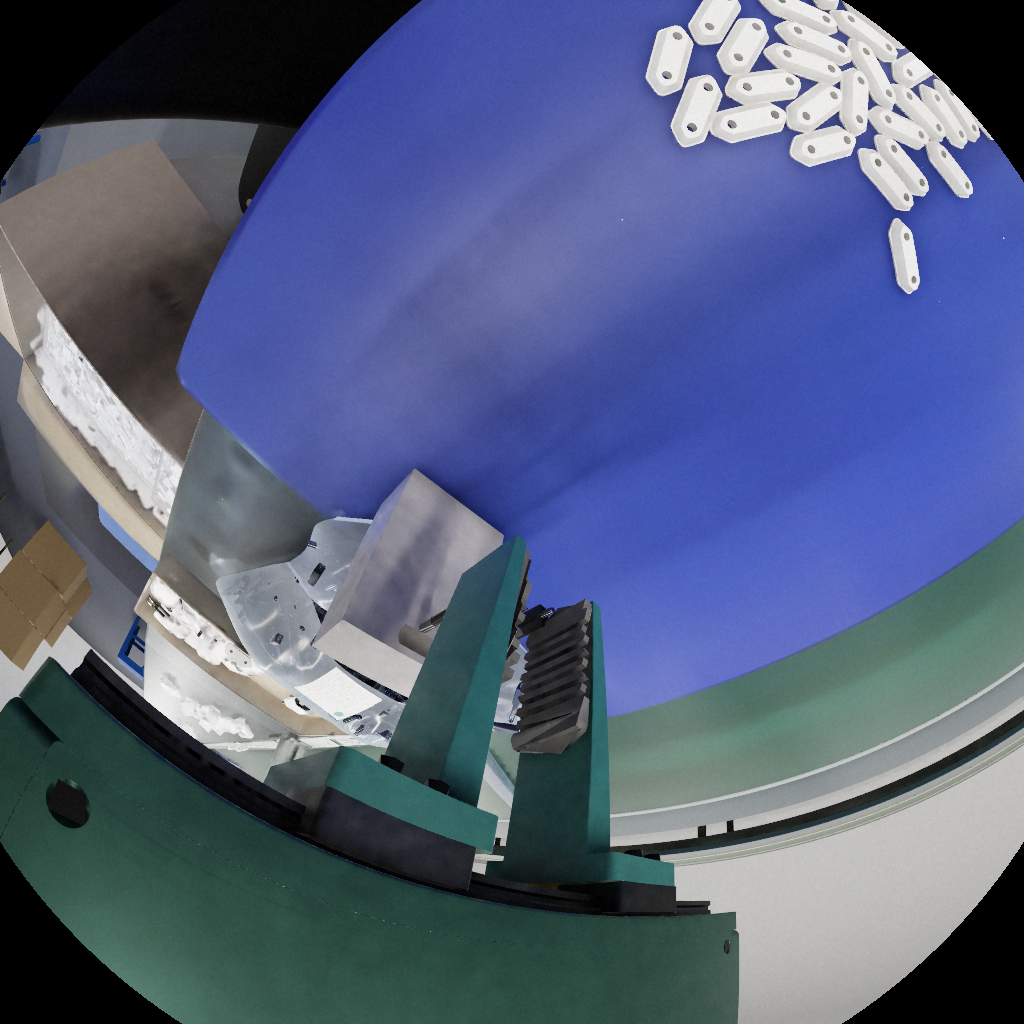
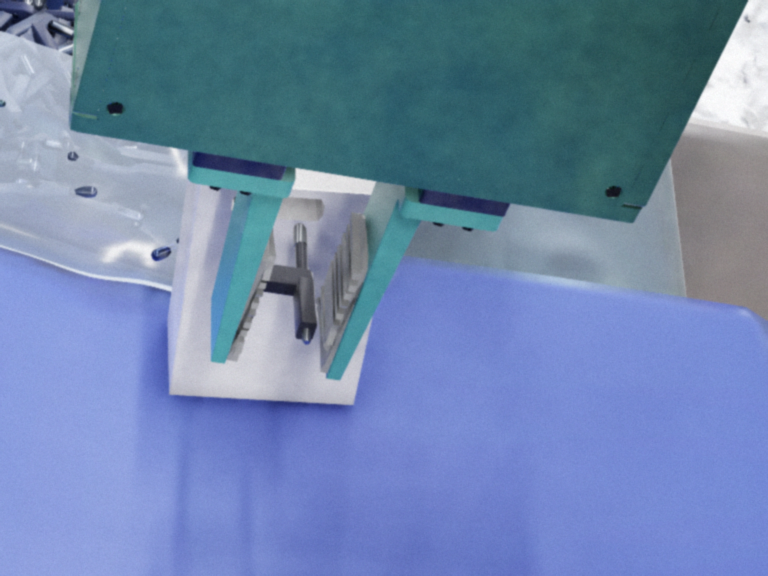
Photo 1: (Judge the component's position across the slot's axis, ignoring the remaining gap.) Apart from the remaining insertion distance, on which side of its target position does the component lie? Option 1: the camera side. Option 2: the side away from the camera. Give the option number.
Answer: 2

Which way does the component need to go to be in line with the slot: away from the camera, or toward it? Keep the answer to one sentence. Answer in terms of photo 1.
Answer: It needs to go toward the camera.

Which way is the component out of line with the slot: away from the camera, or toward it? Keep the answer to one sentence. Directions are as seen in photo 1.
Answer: It is out of line away from the camera.

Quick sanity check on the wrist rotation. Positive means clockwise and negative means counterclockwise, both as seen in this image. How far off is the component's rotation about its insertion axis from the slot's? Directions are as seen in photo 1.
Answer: 6°

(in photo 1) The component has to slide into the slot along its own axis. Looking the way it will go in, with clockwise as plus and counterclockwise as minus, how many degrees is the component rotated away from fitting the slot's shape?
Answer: +6°

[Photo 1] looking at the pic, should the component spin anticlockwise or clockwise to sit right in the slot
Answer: anticlockwise
